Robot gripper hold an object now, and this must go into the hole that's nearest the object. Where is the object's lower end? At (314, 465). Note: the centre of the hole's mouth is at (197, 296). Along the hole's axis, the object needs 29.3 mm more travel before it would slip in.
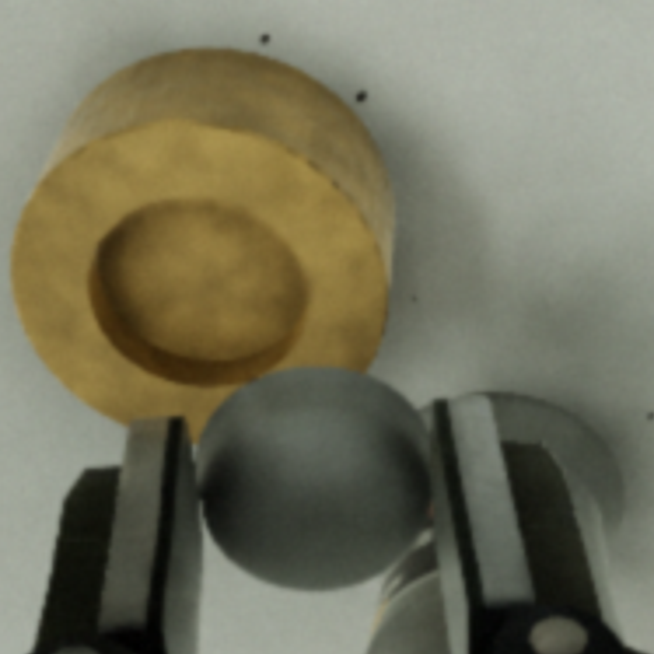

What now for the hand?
Tilt the object's rear end 5.6° left, pivoting on its leading end. Move the object 19.3 mm left and 2.5 mm towards the camera. Then guide it straight in.
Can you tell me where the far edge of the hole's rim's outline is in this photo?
(183, 384)
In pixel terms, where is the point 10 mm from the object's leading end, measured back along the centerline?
(316, 516)
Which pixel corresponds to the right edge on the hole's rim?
(306, 317)
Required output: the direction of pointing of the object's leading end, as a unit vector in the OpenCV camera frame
[-0.03, -0.55, 0.84]
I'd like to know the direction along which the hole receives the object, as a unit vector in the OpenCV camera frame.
[0.07, -0.55, 0.83]
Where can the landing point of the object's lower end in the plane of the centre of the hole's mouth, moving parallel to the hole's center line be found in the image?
(330, 337)
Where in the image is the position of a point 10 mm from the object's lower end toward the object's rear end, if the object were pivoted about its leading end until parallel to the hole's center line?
(308, 516)
